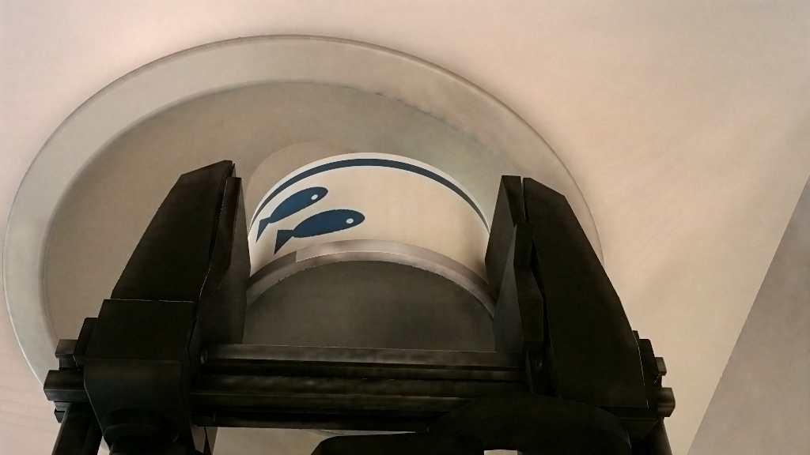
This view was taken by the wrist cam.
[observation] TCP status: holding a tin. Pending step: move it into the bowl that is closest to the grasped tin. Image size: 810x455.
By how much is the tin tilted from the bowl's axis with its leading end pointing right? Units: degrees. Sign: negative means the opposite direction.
-1
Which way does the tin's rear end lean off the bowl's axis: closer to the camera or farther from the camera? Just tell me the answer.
Farther
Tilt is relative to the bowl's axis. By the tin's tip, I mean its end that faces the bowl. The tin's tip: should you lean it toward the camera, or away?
away
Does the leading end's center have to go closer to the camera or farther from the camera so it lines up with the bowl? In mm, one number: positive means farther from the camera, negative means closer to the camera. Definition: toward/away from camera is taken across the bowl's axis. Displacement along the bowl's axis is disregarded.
31.9
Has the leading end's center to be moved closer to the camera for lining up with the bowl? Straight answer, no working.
No
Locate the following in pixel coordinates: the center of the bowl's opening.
(309, 327)
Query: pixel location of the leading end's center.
(370, 252)
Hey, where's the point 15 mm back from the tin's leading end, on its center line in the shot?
(369, 298)
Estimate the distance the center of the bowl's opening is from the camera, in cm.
22.3 cm
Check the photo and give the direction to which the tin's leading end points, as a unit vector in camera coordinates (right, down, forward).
[-0.01, -0.69, 0.72]
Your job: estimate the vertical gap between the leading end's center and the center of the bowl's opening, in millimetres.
8.6
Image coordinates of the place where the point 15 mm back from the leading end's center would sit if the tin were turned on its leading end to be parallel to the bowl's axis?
(369, 288)
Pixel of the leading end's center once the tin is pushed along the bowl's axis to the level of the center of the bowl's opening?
(371, 233)
